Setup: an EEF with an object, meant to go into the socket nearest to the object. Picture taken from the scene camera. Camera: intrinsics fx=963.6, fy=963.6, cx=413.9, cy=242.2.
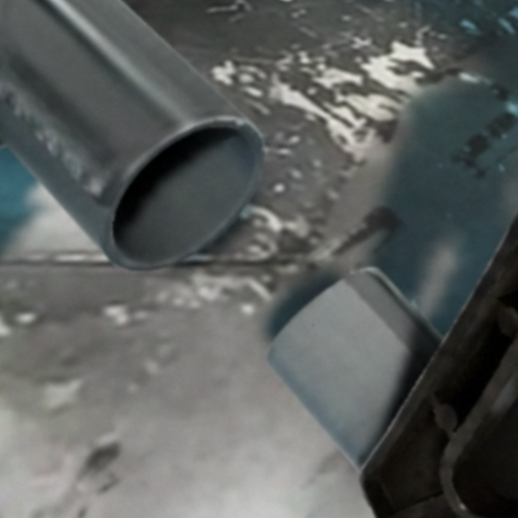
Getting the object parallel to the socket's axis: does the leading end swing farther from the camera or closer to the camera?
farther
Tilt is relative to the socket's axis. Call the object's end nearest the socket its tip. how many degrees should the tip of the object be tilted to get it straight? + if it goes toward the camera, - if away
-6°
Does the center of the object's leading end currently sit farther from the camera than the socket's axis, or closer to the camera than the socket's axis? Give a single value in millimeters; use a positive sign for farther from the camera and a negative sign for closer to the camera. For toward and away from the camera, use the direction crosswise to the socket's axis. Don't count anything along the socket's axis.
-0.6
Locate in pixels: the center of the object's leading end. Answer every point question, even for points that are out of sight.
(321, 314)
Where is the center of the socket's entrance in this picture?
(188, 197)
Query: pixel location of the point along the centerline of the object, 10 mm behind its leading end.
(371, 370)
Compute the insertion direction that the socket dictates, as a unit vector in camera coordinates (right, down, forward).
[-0.68, -0.63, 0.37]
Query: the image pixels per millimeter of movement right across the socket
7.1
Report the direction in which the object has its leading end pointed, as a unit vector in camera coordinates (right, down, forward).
[-0.67, -0.69, 0.28]
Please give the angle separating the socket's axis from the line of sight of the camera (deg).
57
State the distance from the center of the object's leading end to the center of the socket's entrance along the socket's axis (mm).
27.4
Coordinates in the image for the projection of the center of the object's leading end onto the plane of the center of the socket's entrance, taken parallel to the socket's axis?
(196, 186)
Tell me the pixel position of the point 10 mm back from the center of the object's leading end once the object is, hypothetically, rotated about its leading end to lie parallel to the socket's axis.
(372, 366)
